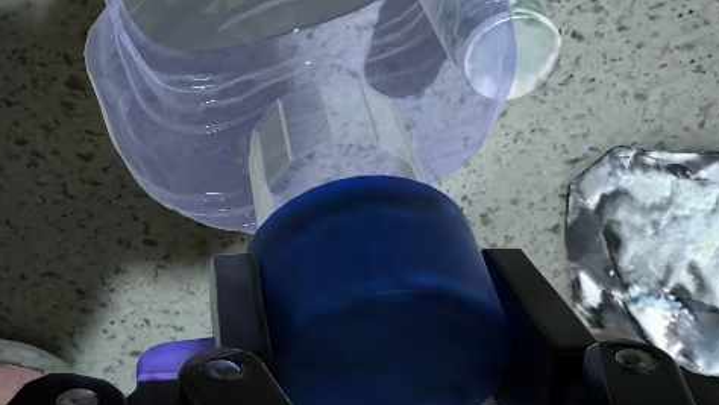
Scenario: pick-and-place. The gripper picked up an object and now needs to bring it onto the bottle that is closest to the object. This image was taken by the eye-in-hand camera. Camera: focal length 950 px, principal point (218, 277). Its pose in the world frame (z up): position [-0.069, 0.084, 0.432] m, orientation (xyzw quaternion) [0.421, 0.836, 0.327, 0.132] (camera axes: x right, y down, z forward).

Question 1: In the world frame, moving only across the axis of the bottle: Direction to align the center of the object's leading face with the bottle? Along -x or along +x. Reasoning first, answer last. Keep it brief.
Move right ≈ -0.1 mm, along [-0.81, 0.59, 0.00]
Move to the far side ≈ 9.6 mm, along [0.59, 0.81, 0.00]
x: -0.1 × -0.81 + 9.6 × 0.59 = 5.7 mm
So: +x
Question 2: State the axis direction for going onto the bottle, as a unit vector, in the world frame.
[0.00, 0.00, -1.00]
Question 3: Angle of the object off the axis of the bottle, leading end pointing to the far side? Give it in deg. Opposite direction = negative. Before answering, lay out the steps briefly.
If it were straight, the object would be seen about 42° from end-on
It's seen about 48° from end-on
Its rear end leans 48 - 42 = 6° to the far side, so its leading end points to the near side
So: -6
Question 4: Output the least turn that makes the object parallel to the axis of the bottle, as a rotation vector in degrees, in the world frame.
[5, -4, 0]
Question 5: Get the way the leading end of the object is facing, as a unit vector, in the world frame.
[-0.07, -0.08, -0.99]
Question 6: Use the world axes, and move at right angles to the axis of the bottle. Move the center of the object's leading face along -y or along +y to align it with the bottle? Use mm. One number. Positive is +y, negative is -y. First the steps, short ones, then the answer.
Move right ≈ -0.1 mm, along [-0.81, 0.59, 0.00]
Move to the far side ≈ 9.6 mm, along [0.59, 0.81, 0.00]
y: -0.1 × 0.59 + 9.6 × 0.81 = 7.7 mm
So: 7.7
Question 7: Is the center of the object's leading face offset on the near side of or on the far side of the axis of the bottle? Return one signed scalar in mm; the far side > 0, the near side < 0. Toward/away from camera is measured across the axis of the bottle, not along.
-9.6
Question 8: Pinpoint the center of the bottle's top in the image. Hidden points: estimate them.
(342, 210)
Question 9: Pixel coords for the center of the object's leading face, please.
(355, 259)
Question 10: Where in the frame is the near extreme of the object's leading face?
(334, 176)
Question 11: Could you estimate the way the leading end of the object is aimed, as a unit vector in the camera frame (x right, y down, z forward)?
[-0.08, -0.73, 0.68]
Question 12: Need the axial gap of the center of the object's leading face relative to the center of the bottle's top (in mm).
26.7 mm
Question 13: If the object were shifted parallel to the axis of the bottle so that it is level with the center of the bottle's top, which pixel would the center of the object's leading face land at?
(333, 174)
